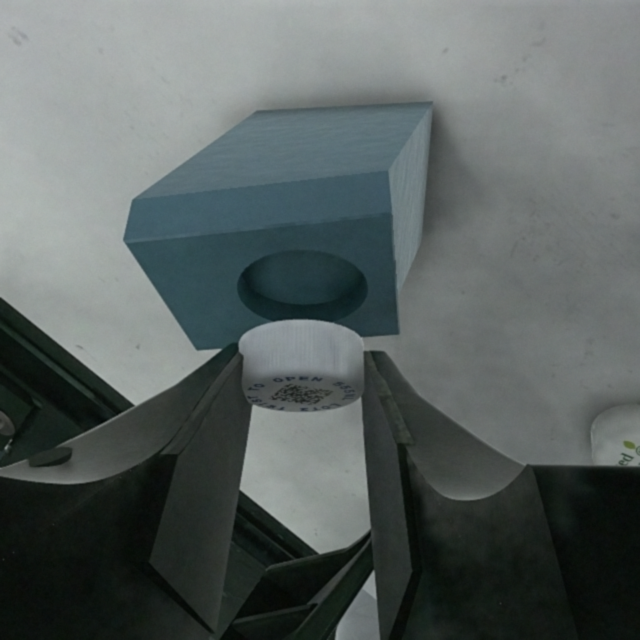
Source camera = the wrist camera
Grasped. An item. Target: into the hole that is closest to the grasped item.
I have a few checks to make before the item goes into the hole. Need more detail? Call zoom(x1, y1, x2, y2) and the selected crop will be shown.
zoom(160, 130, 460, 430)
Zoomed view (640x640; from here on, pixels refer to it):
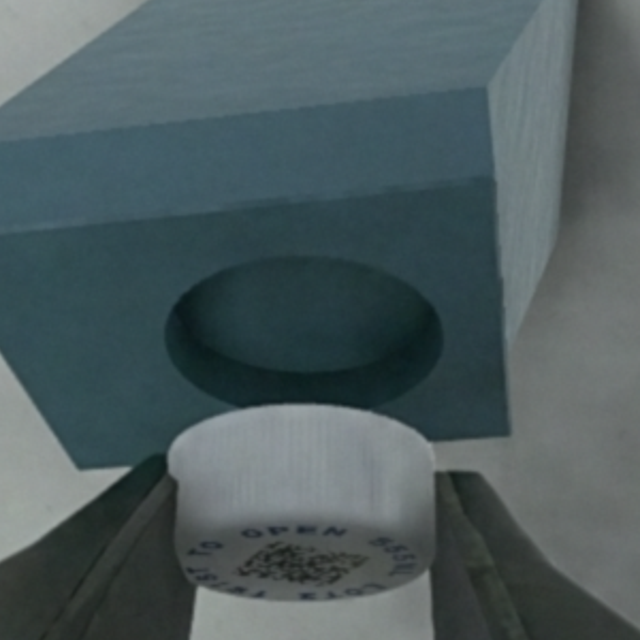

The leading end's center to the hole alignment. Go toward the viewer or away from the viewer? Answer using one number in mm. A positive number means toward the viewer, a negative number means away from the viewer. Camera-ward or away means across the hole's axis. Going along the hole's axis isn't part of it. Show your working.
Leading end at [301, 460], hole at [304, 344]
Gap along the axis ≈ 19.0 mm
Pushed straight in, it lands at [303, 326]
Its miss has a component of 18.0 px toward the viewer
Scale that way ≈ 4.72 px/mm
Offset = 18.0 / 4.72 = 3.8 mm
Answer: -3.8

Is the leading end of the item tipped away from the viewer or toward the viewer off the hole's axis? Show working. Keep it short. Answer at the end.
Leading end at [301, 460]
10 mm back along its center line: [300, 544]
If it were straight, that would be at [300, 539]
The difference has a component of 4.8 px away from the viewer
At about 4.03 px/mm, that's 4.8 / 4.03 = 1.2 mm
Its rear end leans asin(1.2 / 10) = 7° that way, so its leading end points toward the viewer
Answer: Toward

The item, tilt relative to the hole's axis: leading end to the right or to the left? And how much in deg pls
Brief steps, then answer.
Leading end at [301, 460]
10 mm back along its center line: [300, 544]
If it were straight, that would be at [300, 539]
The difference has a component of 0.6 px to the right
At about 9.07 px/mm, that's 0.6 / 9.07 = 0.1 mm
Its rear end leans asin(0.1 / 10) = 1° that way, so its leading end points to the left
Answer: 1° left

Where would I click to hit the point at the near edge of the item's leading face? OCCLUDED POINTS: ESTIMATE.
[302, 403]

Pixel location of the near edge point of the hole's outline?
[305, 255]

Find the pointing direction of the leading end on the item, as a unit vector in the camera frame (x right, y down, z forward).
[-0.01, -0.90, 0.43]

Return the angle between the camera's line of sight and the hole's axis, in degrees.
55
